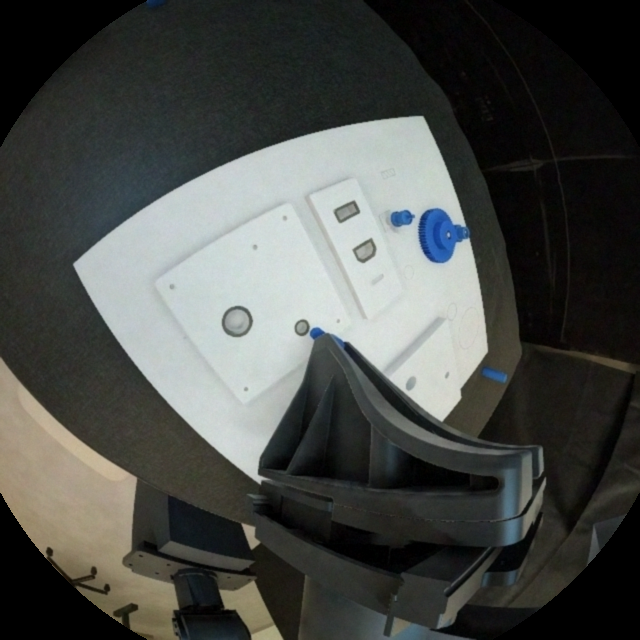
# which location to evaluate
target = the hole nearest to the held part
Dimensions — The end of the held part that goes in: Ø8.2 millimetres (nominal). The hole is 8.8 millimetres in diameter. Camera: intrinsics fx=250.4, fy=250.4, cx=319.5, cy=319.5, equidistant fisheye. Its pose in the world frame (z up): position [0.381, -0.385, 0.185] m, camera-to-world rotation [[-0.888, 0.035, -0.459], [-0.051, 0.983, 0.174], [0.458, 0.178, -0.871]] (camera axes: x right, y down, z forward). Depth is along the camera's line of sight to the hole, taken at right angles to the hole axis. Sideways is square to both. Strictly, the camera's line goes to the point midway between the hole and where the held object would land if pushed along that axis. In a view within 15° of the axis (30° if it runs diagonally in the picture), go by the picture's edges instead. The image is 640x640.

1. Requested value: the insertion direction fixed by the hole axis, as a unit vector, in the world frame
[0.00, 0.00, -1.00]
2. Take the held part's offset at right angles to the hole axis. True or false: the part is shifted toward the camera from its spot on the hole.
True
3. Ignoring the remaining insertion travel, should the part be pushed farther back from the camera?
Yes.
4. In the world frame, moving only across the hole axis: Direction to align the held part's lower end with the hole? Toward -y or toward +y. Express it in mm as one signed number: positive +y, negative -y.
+2.3
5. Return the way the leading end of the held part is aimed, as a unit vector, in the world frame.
[-0.06, -0.10, -0.99]
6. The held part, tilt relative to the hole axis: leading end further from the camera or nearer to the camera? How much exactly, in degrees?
Can't tell exactly from this view: somewhere between 22 deg nearer and 12 deg further. I'd look again from closer, or from another side.
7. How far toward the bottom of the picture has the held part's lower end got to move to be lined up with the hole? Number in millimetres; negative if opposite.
+1.1
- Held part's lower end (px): [315, 332]
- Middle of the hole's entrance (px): [302, 327]
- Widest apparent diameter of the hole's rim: 12 px
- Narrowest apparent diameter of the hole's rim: 10 px
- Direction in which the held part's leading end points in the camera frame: [-0.40, -0.28, 0.88]
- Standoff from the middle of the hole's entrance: 26.5 mm
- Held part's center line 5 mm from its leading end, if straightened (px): [319, 334]
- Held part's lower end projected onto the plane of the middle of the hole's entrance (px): [299, 324]
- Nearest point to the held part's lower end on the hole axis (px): [317, 335]
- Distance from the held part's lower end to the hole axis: 3.0 mm
